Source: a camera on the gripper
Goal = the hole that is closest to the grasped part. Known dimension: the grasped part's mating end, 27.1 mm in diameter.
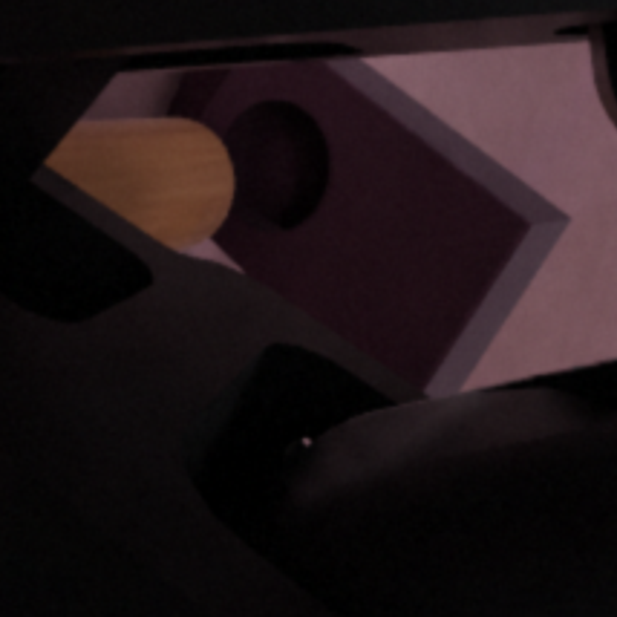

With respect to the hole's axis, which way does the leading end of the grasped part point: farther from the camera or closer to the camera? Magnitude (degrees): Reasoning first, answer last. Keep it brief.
If it were straight, the grasped part would be seen about 35° from end-on
It's seen about 23° from end-on
Its back end leans 35 - 23 = 12° closer to the camera, so its leading end points farther from the camera
Answer: farther, 12 degrees
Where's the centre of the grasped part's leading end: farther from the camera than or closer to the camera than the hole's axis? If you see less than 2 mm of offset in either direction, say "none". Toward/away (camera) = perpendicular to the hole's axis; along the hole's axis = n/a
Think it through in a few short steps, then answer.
Leading end at [177, 182], hole at [272, 164]
Gap along the axis ≈ 15.8 mm
Pushed straight in, it lands at [217, 182]
Its miss has a component of 54.6 px farther from the camera
Scale that way ≈ 3.81 px/mm
Offset = 54.6 / 3.81 = 14.3 mm
Answer: farther
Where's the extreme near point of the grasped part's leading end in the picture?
[236, 182]
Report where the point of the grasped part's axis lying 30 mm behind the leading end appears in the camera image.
[114, 191]
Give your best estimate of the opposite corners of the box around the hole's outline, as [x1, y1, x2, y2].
[218, 99, 329, 232]
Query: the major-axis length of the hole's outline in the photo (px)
133 px
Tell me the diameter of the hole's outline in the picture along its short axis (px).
111 px
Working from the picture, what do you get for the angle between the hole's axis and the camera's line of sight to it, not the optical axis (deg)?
29 degrees
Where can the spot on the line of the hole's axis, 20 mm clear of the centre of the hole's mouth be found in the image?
[224, 163]
